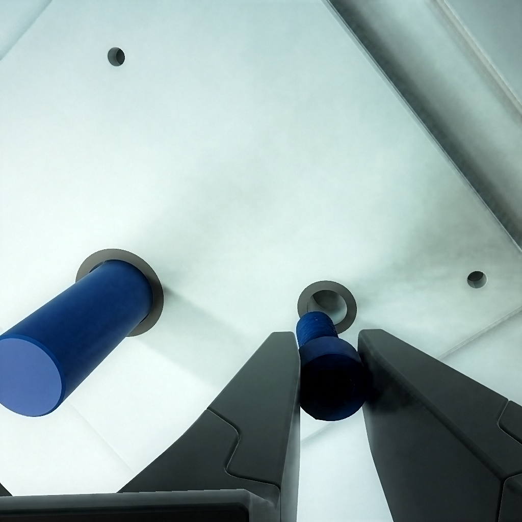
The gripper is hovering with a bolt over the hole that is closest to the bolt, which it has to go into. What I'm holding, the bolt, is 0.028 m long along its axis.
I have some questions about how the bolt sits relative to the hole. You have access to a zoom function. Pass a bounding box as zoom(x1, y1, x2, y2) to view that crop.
zoom(250, 230, 430, 410)
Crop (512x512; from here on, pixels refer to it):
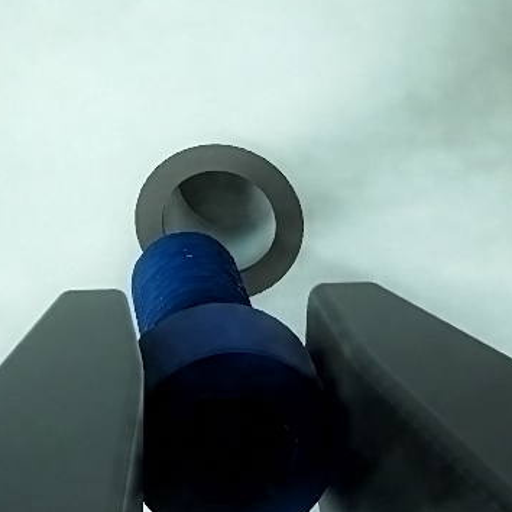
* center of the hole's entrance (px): (218, 224)
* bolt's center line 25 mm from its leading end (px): (226, 425)
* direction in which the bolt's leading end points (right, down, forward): [-0.02, -0.25, 0.97]
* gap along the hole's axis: 6 mm
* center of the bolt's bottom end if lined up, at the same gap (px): (210, 253)
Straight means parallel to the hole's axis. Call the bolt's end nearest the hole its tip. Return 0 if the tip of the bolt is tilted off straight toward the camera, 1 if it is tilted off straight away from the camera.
1
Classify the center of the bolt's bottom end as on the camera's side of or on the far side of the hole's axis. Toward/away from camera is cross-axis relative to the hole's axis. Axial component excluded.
far side
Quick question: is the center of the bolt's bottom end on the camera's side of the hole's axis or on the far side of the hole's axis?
far side
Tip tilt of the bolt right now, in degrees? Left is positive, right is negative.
+11°
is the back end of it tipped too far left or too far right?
right
